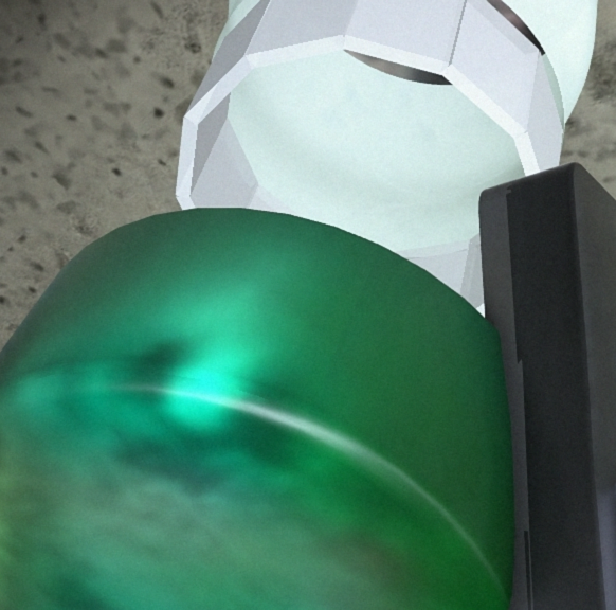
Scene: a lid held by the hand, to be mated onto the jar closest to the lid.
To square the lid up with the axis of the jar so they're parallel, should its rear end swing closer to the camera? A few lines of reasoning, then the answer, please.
If it were straight, the lid would be seen about 49° from end-on
It's seen about 48° from end-on
Its rear end leans 49 - 48 = 1° closer to the camera, so its leading end points farther from the camera
=> no
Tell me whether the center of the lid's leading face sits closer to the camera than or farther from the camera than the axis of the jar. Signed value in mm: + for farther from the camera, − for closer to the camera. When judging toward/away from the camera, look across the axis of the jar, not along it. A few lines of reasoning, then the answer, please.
Leading end at (293, 435), jar at (361, 206)
Gap along the axis ≈ 31.3 mm
Pushed straight on, it lands at (366, 191)
Its miss has a component of 15.5 px closer to the camera
Scale that way ≈ 8.32 px/mm
Offset = 15.5 / 8.32 = 1.9 mm
=> -1.9
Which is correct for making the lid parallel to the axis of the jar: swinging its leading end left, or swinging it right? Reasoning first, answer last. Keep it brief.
Leading end at (293, 435)
10 mm back along its center line: (249, 532)
If it were straight, that would be at (262, 539)
The difference has a component of 14.5 px left
At about 14.32 px/mm, that's 14.5 / 14.32 = 1.0 mm
Its rear end leans asin(1.0 / 10) = 6° that way, so its leading end points right
=> left
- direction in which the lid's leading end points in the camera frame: [0.21, -0.60, 0.77]
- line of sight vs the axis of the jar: 39 degrees
